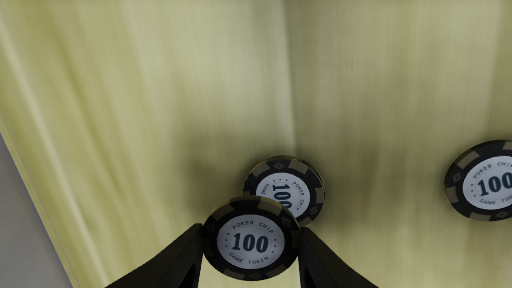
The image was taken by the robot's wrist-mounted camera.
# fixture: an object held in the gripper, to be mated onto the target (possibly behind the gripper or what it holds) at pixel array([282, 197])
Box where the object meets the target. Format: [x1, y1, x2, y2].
[160, 78, 370, 288]
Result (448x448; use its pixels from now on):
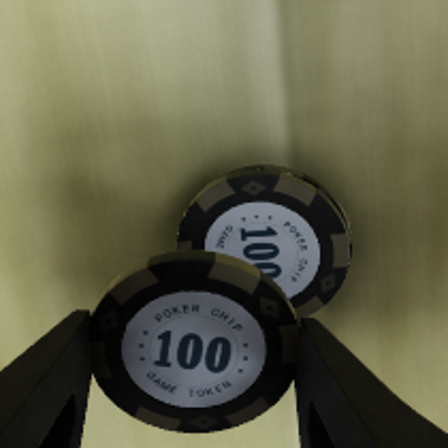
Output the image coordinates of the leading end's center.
(194, 340)
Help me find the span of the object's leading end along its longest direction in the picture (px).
210 px
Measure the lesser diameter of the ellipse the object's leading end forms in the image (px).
171 px
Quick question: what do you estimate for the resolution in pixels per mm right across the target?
4.3
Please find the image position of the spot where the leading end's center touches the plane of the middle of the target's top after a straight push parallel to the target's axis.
(212, 260)
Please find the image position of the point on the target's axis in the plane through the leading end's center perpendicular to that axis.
(254, 334)
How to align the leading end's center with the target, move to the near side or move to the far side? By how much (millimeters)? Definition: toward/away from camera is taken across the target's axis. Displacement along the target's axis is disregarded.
Near side, 4.0 mm
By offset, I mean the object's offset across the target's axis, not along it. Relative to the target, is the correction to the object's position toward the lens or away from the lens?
Toward the lens
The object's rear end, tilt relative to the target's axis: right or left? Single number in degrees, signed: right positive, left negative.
7
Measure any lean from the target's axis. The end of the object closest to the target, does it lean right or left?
It leans left.
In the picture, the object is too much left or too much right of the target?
Too much left
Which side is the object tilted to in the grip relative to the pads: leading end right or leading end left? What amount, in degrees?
Unclear from this view: somewhere between 24° left and 5° right. A closer look or another angle would help.
